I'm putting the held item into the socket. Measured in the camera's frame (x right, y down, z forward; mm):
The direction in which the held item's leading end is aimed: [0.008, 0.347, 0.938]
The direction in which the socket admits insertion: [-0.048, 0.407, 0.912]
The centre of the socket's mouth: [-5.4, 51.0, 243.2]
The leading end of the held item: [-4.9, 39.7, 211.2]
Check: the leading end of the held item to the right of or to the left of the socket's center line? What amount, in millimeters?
1 mm left

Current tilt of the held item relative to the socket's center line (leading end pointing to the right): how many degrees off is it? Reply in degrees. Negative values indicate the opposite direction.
3

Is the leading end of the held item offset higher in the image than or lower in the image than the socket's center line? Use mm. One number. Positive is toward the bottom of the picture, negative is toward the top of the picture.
3

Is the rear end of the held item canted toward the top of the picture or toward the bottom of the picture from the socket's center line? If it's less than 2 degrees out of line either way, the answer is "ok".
down
